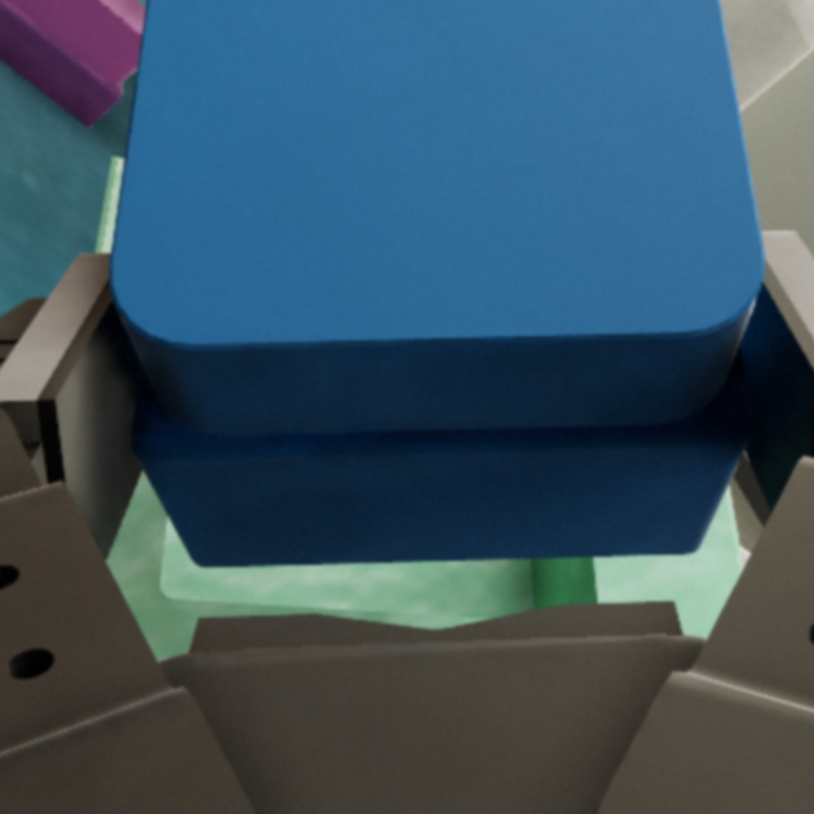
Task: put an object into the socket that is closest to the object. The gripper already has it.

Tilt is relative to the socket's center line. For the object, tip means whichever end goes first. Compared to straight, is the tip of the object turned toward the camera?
No
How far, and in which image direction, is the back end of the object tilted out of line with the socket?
11° to the left
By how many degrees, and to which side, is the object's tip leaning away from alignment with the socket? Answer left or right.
11 degrees, right
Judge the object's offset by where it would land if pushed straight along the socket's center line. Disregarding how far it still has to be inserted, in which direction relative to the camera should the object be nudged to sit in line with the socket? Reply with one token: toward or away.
away
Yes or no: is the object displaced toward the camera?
Yes
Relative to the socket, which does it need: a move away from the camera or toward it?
away
